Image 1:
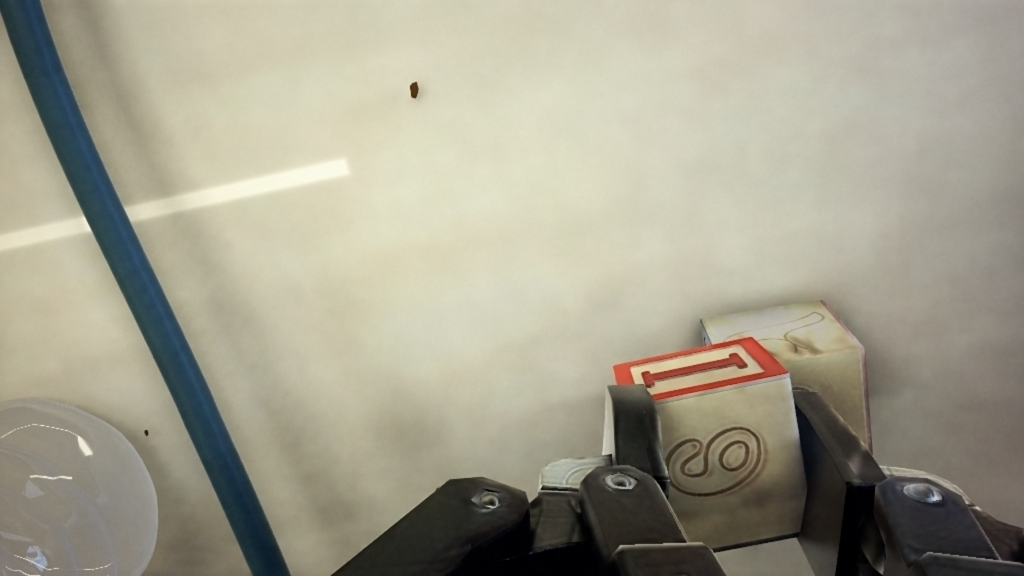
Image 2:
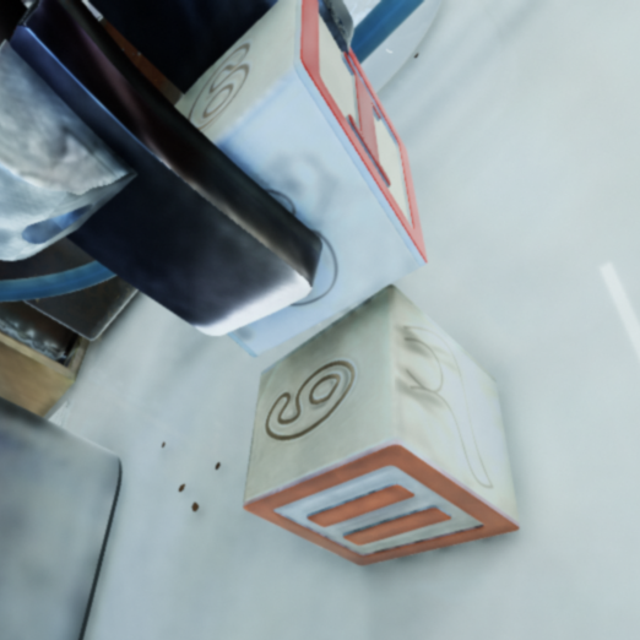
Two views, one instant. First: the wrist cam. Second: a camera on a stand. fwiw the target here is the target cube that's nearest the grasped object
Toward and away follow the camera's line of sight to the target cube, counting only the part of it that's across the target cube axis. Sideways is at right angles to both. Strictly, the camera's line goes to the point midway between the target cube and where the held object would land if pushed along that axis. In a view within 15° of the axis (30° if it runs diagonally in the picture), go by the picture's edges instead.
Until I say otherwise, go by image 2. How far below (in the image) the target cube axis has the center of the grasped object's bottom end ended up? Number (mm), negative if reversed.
-19
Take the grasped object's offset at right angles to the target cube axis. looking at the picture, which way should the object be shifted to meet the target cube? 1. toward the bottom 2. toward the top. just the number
1
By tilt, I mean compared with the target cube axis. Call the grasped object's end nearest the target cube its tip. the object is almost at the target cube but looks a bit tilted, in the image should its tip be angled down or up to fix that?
its tip should be angled up.
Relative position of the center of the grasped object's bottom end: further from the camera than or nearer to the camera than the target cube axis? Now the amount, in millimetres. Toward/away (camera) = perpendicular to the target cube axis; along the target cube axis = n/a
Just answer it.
15 mm further
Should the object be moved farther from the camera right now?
No
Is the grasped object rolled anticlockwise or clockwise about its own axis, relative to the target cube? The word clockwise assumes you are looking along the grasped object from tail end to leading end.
anticlockwise
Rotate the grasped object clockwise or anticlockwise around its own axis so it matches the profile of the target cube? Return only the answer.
clockwise
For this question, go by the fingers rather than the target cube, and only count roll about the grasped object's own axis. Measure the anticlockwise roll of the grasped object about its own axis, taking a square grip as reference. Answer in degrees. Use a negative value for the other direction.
+12.9
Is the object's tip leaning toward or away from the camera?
It's leaning away from the camera.
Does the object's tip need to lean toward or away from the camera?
It needs to lean toward the camera.
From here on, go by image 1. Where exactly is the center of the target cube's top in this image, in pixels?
(799, 422)
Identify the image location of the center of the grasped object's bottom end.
(693, 419)
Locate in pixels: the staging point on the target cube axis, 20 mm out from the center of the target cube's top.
(828, 468)
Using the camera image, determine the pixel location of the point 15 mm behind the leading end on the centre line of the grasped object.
(707, 443)
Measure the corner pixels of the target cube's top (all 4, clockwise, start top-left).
(722, 368), (867, 346), (875, 473), (737, 492)
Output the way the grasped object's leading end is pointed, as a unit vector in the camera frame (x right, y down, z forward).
[0.04, -0.16, 0.99]
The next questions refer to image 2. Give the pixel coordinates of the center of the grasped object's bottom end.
(329, 257)
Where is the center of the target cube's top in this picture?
(312, 399)
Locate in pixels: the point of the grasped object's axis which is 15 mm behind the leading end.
(274, 189)
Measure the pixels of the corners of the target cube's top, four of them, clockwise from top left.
(258, 372), (392, 280), (398, 443), (239, 509)
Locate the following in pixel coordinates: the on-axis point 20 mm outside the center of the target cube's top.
(215, 331)
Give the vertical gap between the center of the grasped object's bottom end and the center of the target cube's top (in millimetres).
6
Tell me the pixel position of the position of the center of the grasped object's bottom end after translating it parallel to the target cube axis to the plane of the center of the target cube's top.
(351, 277)
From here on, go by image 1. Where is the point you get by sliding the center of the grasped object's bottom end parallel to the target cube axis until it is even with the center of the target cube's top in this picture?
(689, 407)
